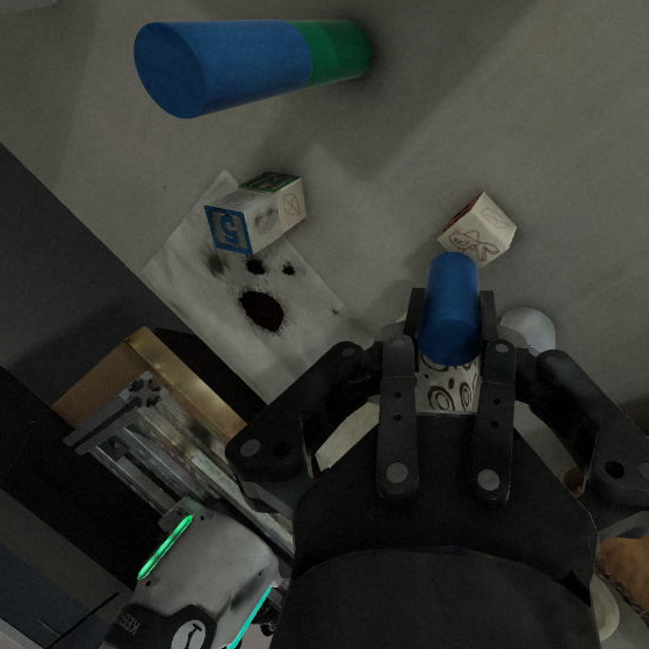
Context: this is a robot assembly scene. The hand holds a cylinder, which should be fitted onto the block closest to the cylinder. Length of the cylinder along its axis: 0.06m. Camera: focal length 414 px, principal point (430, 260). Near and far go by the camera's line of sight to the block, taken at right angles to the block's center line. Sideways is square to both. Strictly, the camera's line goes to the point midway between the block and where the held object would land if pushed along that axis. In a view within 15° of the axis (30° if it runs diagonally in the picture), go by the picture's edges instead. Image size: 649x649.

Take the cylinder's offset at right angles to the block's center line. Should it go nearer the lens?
Yes
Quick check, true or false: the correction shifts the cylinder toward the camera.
True
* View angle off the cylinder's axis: 32°
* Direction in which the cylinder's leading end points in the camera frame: [0.06, -0.51, 0.86]
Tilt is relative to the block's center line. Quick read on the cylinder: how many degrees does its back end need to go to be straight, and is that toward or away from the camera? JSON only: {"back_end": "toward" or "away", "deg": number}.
{"back_end": "away", "deg": 7}
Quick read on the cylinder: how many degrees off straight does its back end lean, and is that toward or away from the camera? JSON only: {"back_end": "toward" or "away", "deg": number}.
{"back_end": "toward", "deg": 7}
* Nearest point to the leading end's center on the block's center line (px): (467, 250)
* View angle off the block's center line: 31°
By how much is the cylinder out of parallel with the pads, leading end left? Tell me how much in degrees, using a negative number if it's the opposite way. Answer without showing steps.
1
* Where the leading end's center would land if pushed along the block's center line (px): (456, 266)
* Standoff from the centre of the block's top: 7.0 mm
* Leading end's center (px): (452, 273)
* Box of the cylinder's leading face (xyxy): [427, 251, 478, 293]
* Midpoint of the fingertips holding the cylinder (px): (452, 304)
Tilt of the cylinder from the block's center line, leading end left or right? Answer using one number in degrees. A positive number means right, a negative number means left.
-14
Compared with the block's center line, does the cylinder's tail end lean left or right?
Right
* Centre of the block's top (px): (470, 244)
